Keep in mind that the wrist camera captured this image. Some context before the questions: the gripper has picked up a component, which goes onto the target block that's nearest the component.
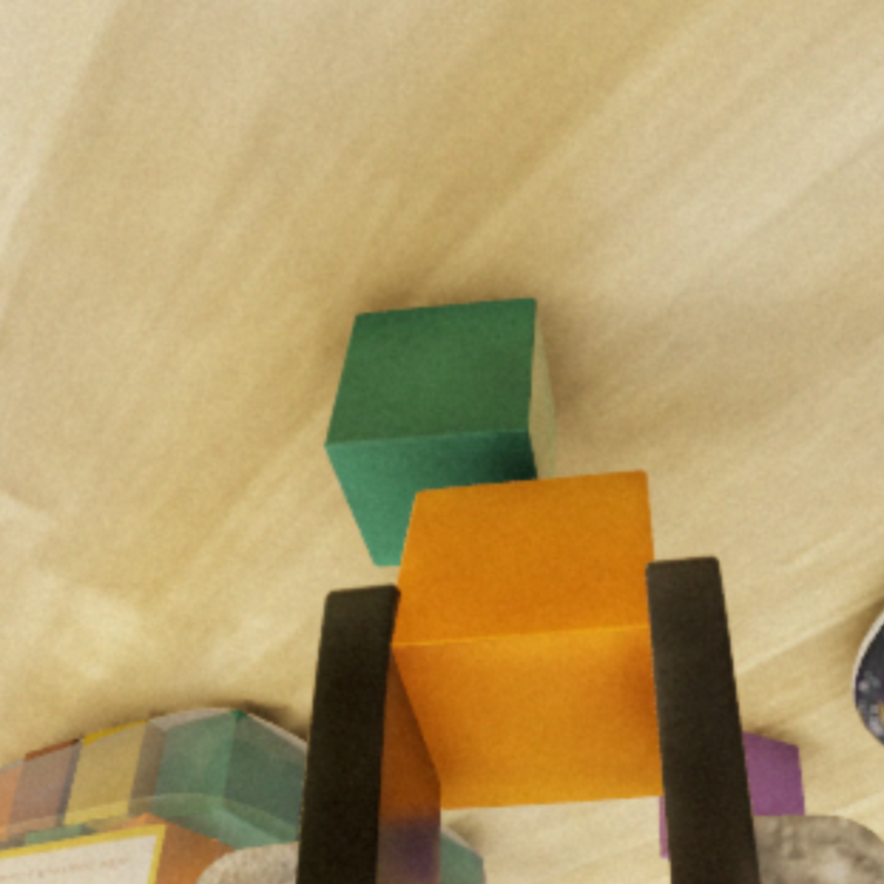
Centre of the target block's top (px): (443, 506)
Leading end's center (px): (545, 566)
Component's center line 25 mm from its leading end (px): (538, 726)
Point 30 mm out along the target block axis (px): (421, 714)
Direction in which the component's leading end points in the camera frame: [-0.01, -0.64, 0.77]
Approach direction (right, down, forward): [-0.01, -0.80, 0.60]
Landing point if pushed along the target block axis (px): (547, 495)

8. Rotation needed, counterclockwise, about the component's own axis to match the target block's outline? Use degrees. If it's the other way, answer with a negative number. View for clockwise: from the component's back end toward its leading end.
-1.0

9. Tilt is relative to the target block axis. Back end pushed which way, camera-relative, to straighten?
Away from the camera.

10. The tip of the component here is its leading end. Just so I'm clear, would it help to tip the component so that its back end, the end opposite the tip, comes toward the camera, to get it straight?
No

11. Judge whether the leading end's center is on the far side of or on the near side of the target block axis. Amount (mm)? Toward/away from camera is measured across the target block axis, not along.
Near side, 3.7 mm

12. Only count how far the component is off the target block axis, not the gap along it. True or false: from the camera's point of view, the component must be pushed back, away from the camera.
True

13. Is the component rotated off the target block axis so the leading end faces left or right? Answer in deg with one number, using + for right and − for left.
1.4
